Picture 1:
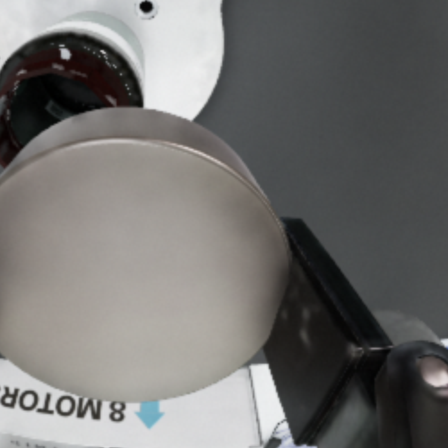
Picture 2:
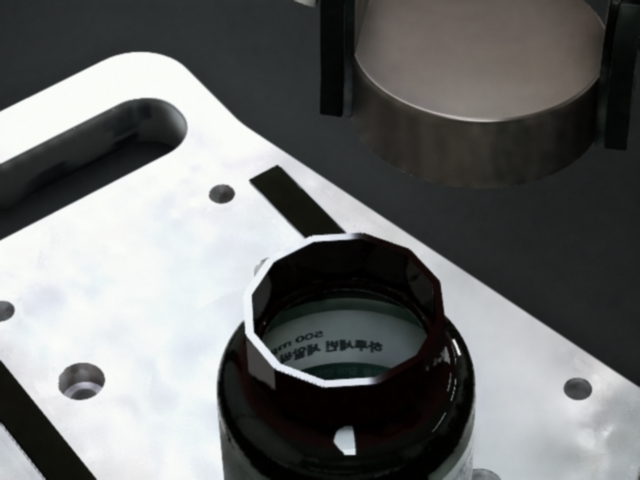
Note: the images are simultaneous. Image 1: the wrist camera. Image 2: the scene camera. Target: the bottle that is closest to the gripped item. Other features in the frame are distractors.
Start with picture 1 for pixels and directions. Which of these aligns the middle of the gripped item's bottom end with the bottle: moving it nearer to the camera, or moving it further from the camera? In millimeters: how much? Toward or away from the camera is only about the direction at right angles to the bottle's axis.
Further, 14 mm

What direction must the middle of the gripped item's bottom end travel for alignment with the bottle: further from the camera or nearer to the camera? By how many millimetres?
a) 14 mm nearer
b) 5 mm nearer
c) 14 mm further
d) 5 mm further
c

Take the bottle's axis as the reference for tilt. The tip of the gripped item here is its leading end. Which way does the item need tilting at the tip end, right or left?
Left

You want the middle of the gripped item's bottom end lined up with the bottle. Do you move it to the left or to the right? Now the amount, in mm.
Left, 26 mm

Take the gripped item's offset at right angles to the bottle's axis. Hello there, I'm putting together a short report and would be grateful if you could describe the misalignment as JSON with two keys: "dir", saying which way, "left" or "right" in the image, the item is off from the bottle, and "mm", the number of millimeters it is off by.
{"dir": "right", "mm": 26}

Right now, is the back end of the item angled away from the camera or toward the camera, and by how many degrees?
Toward the camera, 6 degrees
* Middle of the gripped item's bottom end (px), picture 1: (127, 244)
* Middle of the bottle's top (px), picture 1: (51, 134)
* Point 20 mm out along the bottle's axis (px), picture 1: (38, 160)
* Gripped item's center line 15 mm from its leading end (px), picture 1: (124, 293)
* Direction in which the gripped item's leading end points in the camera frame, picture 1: [0.04, -0.43, 0.90]
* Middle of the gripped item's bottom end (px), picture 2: (475, 106)
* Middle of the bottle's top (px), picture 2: (343, 307)
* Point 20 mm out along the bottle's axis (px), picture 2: (342, 251)
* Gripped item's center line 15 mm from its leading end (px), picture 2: (478, 50)
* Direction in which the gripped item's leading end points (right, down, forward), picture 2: [0.00, 0.75, 0.67]
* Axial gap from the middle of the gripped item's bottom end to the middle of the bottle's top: 65 mm
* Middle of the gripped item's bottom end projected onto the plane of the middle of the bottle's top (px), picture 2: (468, 302)
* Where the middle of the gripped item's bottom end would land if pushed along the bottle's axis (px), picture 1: (135, 122)
